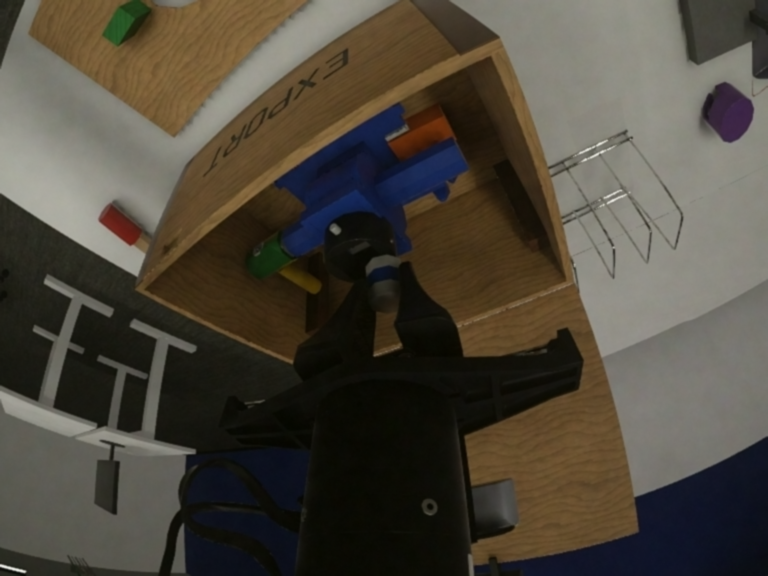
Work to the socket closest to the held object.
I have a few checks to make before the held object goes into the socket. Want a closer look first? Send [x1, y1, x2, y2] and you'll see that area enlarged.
[280, 190, 480, 390]
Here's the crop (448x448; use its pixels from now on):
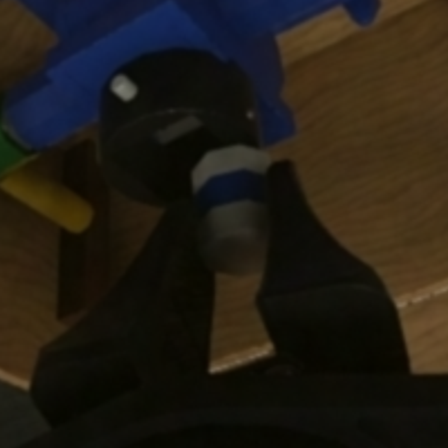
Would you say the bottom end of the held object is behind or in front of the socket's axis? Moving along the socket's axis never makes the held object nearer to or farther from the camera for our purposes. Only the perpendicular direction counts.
Behind
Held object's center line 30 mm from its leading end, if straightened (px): [243, 258]
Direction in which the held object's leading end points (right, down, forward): [-0.09, -0.82, 0.56]
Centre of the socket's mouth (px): [180, 163]
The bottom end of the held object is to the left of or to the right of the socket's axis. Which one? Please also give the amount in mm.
Right, 15 mm
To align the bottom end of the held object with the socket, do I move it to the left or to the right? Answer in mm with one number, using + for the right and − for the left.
-15
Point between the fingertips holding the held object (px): [240, 216]
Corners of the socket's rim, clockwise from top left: [106, 156], [192, 113], [252, 170], [171, 206]
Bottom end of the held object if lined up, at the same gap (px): [180, 165]
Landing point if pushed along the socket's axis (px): [233, 164]
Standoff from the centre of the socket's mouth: 1 mm
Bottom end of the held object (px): [233, 166]
